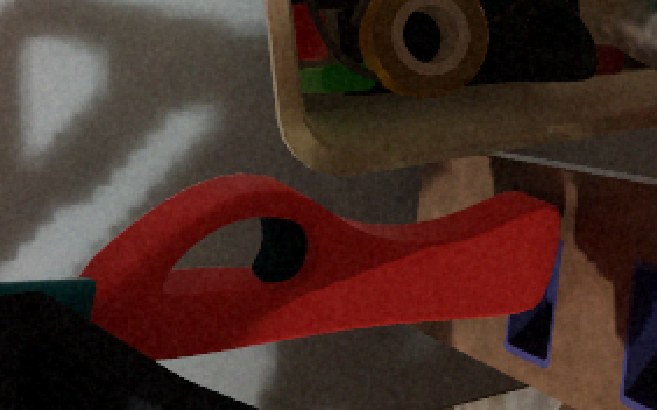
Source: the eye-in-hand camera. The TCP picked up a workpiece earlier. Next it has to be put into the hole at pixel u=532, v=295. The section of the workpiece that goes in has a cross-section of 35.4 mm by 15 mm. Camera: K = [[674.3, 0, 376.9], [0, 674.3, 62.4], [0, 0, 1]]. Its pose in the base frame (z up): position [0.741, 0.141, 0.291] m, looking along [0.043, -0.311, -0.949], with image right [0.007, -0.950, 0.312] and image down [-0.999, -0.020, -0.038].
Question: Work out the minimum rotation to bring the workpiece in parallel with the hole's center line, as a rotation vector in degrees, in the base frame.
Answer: [0, 0, -1]
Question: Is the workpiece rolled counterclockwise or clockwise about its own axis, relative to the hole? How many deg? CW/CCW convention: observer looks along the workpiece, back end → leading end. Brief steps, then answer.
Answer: Across its leading end, its midline runs from (532, 279) to (546, 218)
Matched to the hole, that would run from (536, 280) to (543, 217)
So it's rolled about 7° clockwise
Final answer: 7° clockwise
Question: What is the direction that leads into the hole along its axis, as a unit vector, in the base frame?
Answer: [-0.12, -0.92, -0.37]
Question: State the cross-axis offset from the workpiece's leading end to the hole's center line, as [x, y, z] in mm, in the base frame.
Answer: [-15.2, 2.3, -0.8]
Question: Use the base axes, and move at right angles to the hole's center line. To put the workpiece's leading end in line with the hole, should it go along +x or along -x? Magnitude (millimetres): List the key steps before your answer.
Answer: Move toward the bottom of the picture ≈ 14.5 mm, along [-0.96, 0.01, 0.28]
Move to the far side ≈ 5.4 mm, along [-0.25, 0.39, -0.89]
x: 14.5 × -0.96 + 5.4 × -0.25 = -15.3 mm
Final answer: 15.3 mm -x
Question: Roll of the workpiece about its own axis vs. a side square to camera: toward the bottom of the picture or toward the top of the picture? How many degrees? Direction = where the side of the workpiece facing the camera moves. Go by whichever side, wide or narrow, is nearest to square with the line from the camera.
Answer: 24° down
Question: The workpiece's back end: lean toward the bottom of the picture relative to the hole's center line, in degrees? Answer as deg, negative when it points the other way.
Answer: 1
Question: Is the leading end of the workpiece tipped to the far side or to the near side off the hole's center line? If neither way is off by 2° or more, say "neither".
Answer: neither
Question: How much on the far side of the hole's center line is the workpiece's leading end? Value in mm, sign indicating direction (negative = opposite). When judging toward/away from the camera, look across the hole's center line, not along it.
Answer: -5.4
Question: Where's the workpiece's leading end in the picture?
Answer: (539, 248)
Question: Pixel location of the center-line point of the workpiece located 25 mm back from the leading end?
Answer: (490, 251)
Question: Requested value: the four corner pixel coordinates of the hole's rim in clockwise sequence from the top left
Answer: (519, 234), (560, 245), (546, 361), (506, 343)
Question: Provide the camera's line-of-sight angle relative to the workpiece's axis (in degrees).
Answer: 36
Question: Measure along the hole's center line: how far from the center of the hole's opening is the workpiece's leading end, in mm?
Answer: 0.2 mm
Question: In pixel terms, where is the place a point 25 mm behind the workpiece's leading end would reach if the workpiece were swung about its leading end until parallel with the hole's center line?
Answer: (489, 250)
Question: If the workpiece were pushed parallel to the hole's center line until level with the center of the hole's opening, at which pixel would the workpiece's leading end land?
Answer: (539, 248)
